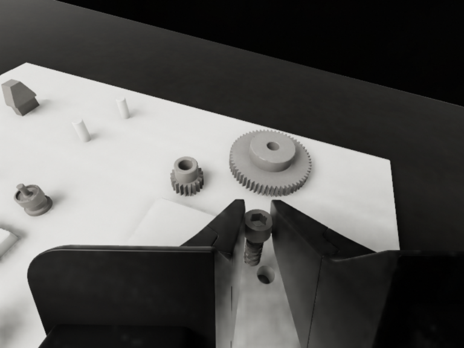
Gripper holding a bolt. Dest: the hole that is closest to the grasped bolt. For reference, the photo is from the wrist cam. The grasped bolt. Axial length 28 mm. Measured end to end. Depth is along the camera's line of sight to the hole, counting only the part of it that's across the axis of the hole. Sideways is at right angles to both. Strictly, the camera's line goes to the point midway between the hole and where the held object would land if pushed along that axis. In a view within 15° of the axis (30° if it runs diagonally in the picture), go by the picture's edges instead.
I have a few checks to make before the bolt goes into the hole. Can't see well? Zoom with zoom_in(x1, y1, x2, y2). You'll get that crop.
zoom_in(200, 190, 300, 290)
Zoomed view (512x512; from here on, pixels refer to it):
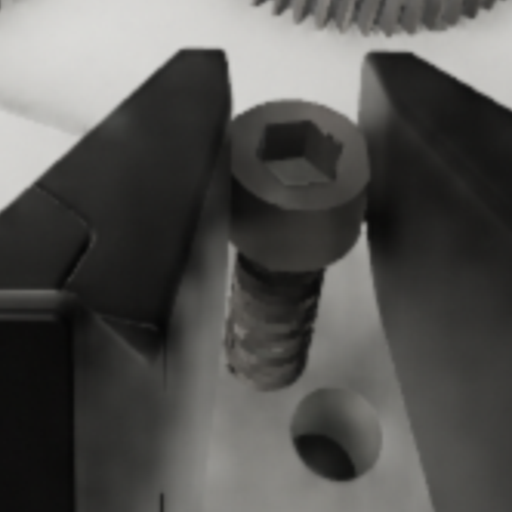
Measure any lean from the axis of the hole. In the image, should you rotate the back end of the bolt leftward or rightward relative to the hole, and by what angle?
Rightward, 6.2°
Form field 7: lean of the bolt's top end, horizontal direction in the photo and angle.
Left, 6.2°
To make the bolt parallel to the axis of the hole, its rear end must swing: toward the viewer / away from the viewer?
Toward
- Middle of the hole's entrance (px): [337, 432]
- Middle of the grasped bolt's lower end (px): [264, 353]
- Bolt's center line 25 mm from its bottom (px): [294, 177]
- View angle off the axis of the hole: 21.4°
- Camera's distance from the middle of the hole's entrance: 13.8 cm
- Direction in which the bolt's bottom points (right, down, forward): [-0.05, 0.80, 0.59]
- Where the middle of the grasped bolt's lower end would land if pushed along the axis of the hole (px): [253, 389]
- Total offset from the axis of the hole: 9.3 mm
